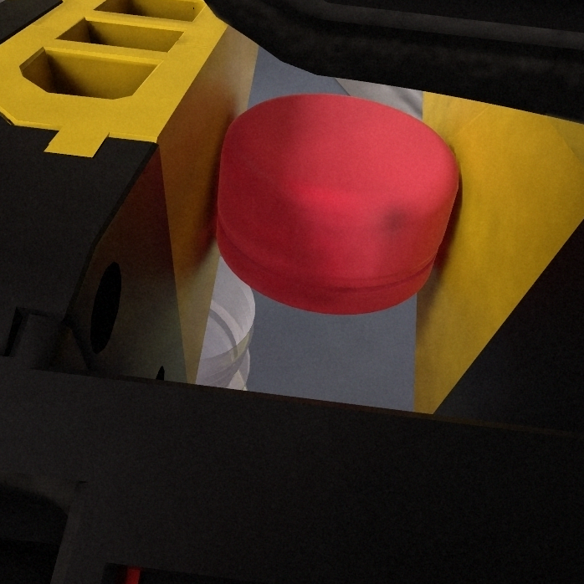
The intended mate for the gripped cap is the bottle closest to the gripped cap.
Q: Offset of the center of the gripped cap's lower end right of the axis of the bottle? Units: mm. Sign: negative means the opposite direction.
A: 18.3
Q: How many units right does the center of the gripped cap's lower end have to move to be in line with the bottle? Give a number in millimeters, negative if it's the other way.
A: -18.3
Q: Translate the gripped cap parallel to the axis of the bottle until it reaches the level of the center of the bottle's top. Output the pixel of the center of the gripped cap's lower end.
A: x=268, y=362
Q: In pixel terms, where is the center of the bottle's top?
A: x=179, y=308
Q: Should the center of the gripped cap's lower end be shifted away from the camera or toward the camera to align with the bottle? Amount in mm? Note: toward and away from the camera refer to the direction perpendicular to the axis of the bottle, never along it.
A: Away, 4.9 mm
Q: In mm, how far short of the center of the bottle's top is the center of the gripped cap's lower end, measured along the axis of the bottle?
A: 30.9 mm
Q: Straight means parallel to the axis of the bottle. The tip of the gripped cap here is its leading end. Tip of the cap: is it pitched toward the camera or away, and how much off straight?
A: Toward, 5°
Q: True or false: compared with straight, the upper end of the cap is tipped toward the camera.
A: False
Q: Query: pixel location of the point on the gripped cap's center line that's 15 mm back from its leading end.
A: x=340, y=150
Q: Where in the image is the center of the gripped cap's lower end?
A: x=324, y=241
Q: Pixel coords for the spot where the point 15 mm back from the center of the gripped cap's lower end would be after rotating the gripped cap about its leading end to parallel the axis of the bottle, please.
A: x=360, y=161
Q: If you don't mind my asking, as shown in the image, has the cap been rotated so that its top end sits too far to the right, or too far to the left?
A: Its top end sits 11° too far to the left.
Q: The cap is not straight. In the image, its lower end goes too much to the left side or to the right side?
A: right
